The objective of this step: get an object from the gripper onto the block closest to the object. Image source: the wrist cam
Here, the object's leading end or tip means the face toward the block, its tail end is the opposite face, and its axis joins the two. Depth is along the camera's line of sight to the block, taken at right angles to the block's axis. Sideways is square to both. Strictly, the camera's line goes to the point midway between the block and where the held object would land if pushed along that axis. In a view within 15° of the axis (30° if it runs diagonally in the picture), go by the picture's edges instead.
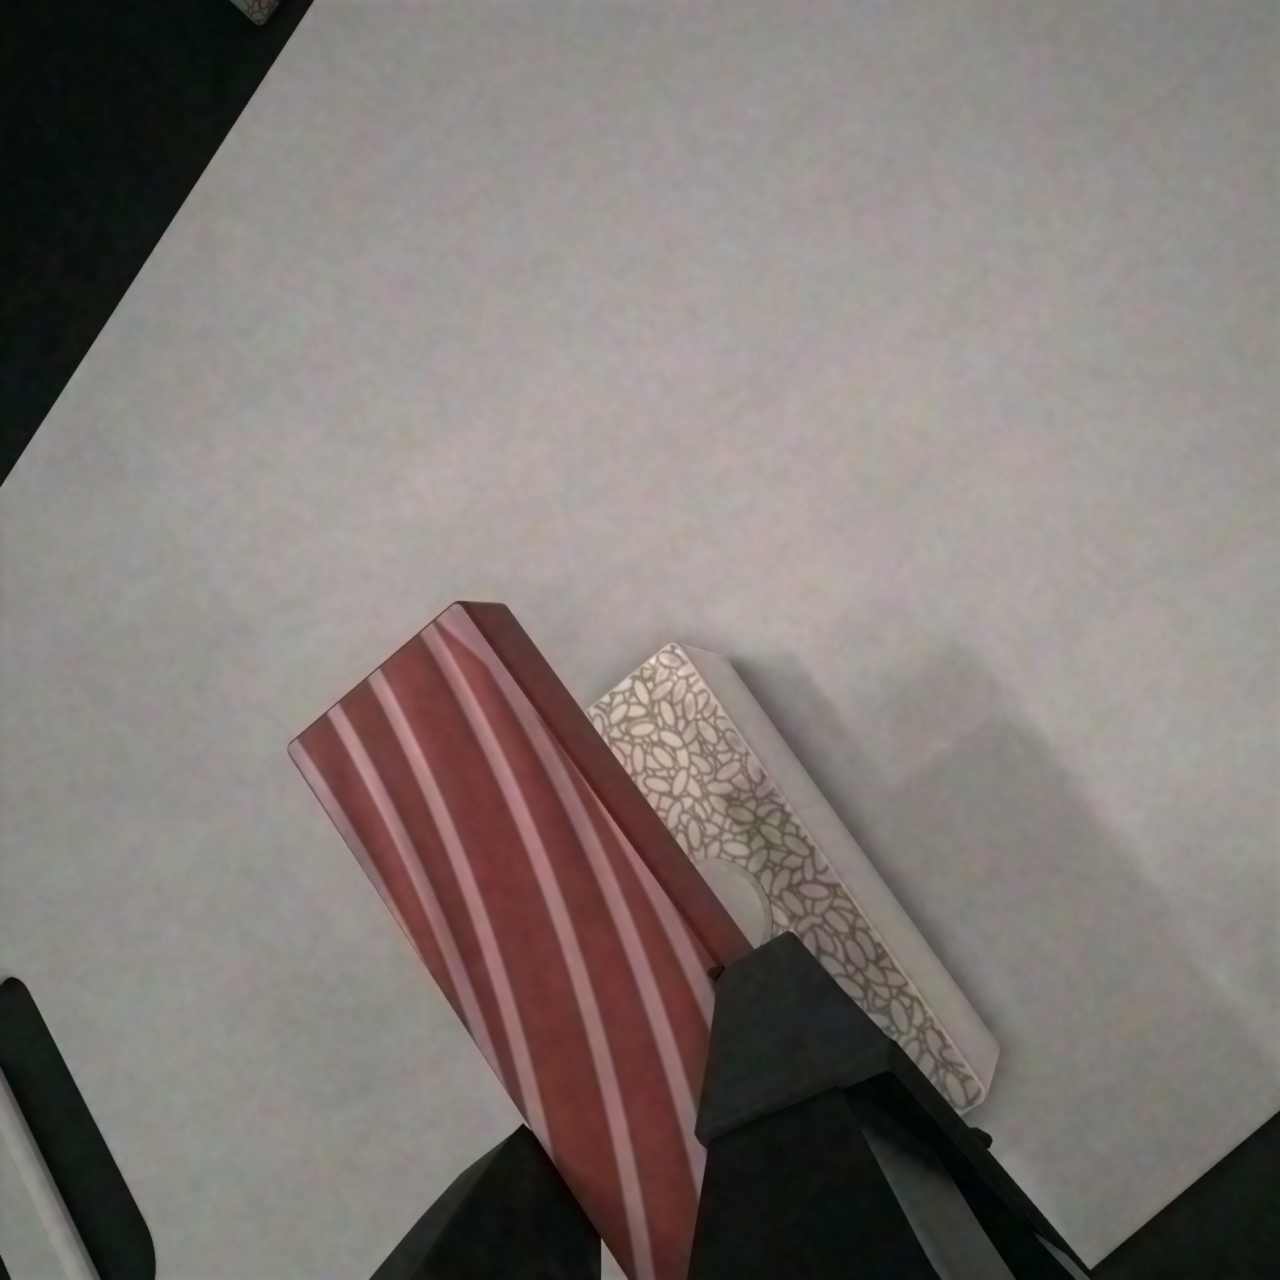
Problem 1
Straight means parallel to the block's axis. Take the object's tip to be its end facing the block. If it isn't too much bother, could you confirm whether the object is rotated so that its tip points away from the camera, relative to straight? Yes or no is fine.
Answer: Yes

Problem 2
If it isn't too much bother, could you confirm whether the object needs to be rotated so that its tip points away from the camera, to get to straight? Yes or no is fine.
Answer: No

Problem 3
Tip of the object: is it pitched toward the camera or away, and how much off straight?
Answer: Away, 2°

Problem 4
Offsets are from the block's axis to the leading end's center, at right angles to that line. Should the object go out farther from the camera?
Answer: Yes

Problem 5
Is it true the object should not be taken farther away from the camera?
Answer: No

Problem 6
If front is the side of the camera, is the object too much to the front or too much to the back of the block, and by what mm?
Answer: Too much to the front, 5 mm.

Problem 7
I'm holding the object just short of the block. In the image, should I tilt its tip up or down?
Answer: Down

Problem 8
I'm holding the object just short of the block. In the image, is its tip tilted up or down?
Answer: Up
